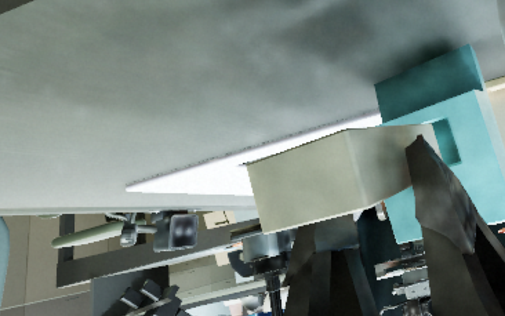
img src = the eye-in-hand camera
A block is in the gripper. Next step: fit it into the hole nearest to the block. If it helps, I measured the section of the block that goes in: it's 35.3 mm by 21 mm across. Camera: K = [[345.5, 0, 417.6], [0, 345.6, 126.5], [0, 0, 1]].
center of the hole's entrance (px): (419, 150)
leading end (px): (404, 155)
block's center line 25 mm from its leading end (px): (378, 163)
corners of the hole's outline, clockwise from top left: (380, 137), (446, 114), (462, 163), (394, 183)
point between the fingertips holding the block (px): (371, 161)
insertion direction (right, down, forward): [0.37, -0.05, 0.93]
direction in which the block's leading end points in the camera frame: [0.36, -0.03, 0.93]
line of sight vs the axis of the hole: 22 degrees
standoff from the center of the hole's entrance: 30.4 mm
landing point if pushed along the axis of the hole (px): (427, 148)
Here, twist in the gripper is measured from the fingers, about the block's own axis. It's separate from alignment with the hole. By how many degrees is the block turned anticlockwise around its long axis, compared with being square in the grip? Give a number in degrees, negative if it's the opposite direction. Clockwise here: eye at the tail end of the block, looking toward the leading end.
-6
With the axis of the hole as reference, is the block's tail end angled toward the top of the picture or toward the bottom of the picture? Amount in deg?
1 degree up
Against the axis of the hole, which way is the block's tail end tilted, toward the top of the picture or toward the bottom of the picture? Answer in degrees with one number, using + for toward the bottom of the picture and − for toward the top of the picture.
-1
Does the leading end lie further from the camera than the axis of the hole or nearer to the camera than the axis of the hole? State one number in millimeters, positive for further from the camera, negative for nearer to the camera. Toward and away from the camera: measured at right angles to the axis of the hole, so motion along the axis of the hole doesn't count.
-4.5
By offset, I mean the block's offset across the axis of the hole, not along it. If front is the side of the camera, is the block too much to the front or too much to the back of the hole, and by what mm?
Too much to the front, 4.5 mm.
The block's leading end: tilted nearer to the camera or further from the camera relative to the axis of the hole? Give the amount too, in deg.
1 degree further
